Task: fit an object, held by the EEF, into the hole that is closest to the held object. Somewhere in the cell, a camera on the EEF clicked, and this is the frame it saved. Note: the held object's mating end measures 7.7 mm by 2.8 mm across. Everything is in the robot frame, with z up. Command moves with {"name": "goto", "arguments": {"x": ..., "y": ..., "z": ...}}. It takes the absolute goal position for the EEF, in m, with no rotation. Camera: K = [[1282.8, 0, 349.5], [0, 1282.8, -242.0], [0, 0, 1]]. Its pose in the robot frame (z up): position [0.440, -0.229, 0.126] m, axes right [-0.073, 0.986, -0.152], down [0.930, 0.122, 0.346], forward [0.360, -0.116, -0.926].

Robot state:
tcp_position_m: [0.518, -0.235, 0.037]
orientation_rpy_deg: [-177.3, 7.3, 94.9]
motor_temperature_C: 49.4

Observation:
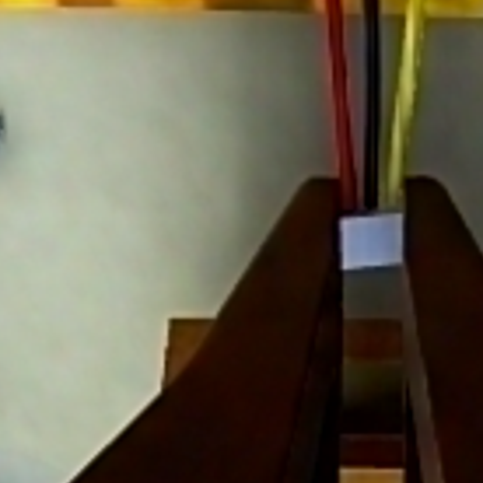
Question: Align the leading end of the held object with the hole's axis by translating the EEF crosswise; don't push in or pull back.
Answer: {"name": "goto", "arguments": {"x": 0.519, "y": -0.234, "z": 0.042}}
